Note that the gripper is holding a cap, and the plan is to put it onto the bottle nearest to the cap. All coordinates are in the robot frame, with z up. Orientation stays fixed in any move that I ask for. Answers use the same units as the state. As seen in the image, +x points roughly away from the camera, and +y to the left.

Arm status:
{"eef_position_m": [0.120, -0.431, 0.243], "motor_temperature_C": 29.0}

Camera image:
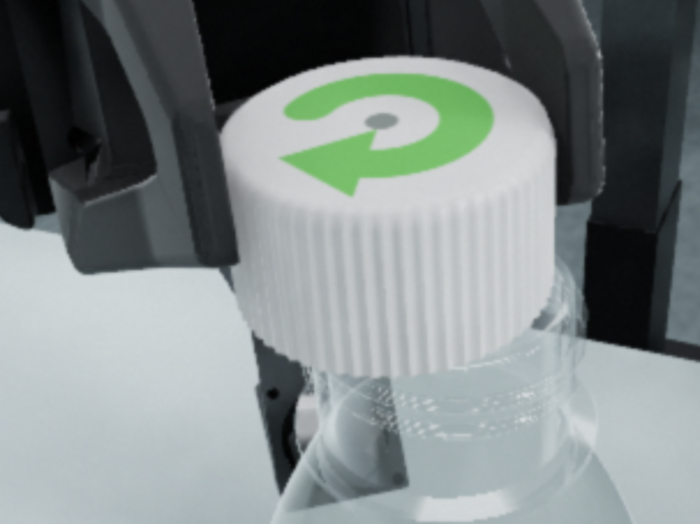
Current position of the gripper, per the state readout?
[0.120, -0.431, 0.243]
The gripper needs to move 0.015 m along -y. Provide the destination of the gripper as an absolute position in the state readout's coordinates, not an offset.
[0.120, -0.446, 0.243]
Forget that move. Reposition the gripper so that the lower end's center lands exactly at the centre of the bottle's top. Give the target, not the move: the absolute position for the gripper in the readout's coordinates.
[0.120, -0.436, 0.241]
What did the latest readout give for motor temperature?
29.0 C
